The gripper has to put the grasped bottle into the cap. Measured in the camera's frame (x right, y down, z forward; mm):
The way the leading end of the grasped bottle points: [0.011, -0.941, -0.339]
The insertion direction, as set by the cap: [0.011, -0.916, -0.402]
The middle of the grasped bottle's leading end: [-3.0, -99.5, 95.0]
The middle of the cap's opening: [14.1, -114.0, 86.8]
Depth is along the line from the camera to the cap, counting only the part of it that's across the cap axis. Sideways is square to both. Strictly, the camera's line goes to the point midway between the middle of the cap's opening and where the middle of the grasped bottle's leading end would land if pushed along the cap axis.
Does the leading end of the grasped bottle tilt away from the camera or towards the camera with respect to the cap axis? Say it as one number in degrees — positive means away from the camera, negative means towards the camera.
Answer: +4
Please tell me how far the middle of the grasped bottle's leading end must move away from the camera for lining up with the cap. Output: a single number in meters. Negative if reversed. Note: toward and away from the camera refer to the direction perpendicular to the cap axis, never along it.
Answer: -0.0011
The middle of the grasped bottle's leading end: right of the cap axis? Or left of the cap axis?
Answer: left
